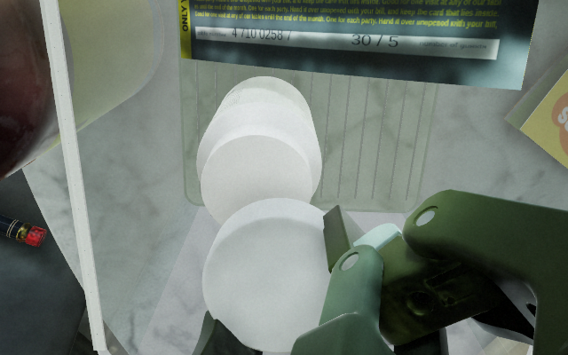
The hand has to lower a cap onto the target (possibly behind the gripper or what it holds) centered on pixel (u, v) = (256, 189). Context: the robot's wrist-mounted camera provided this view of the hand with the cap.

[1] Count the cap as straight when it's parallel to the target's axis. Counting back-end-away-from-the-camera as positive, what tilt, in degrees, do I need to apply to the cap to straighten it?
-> 6 degrees
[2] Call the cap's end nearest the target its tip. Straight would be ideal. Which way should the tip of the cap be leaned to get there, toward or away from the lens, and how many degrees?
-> Toward the lens, 6°
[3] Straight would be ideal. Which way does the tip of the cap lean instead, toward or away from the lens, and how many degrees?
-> Away from the lens, 6°
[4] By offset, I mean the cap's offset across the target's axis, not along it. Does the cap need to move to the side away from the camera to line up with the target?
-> No
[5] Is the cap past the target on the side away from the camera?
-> Yes
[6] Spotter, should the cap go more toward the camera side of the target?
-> Yes
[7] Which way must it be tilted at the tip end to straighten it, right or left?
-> left
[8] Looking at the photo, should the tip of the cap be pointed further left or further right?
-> It should be pointed further left.
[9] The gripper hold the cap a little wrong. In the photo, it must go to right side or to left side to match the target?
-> Left side
